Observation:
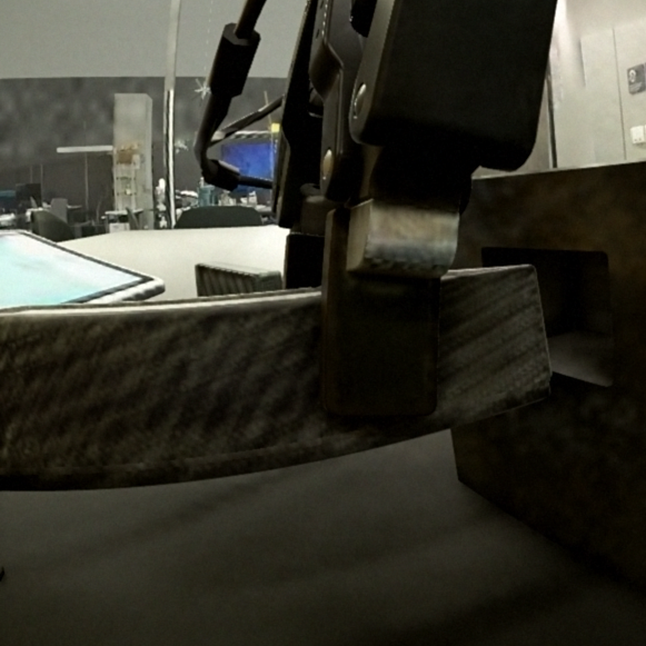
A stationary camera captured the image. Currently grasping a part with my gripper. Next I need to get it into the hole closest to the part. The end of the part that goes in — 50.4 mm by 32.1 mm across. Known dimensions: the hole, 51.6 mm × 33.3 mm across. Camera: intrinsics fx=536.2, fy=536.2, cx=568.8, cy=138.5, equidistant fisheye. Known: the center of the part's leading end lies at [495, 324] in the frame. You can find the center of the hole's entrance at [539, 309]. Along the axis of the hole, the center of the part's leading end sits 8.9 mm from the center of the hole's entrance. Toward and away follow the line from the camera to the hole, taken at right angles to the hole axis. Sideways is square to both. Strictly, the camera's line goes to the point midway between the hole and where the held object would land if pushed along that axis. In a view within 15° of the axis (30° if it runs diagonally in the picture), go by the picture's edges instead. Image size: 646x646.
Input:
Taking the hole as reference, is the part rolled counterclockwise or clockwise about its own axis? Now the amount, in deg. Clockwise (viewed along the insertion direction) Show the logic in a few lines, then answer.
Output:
Across its leading end, its midline runs from [486, 266] to [504, 379]
Matched to the hole, that would run from [489, 266] to [500, 378]
So it's rolled about 6° counterclockwise
So: Counterclockwise, 6°
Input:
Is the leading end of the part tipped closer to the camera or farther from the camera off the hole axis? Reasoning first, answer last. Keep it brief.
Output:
Leading end at [495, 324]
50 mm back along its center line: [309, 359]
If it were straight, that would be at [311, 360]
The difference has a component of 2.5 px farther from the camera
At about 0.95 px/mm, that's 2.5 / 0.95 = 2.6 mm
Its back end leans asin(2.6 / 50) = 3° that way, so its leading end points closer to the camera
So: Closer
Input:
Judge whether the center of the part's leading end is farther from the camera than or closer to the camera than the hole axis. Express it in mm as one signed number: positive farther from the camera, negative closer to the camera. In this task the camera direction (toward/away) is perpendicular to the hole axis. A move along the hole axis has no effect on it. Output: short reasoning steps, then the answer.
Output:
Leading end at [495, 324], hole at [539, 309]
Gap along the axis ≈ 8.9 mm
Pushed straight in, it lands at [521, 317]
Its miss has a component of 19.6 px farther from the camera
Scale that way ≈ 2.21 px/mm
Offset = 19.6 / 2.21 = 8.9 mm
So: 8.9
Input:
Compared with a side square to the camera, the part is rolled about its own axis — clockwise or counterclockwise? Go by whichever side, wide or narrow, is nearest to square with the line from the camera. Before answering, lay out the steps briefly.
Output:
Across its leading end, its midline runs from [486, 266] to [504, 379]
Square to the camera, that would run from [481, 267] to [509, 380]
So it's rolled about 10° clockwise
So: Clockwise
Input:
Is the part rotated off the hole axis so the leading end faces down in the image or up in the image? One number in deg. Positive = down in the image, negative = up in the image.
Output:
1
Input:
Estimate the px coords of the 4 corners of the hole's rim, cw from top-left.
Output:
[480, 243], [607, 251], [616, 389], [490, 350]
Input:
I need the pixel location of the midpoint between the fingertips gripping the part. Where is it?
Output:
[342, 397]
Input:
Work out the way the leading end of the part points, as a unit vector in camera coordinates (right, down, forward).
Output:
[0.77, 0.00, 0.64]
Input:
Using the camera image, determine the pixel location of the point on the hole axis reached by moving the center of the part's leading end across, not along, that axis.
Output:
[512, 316]
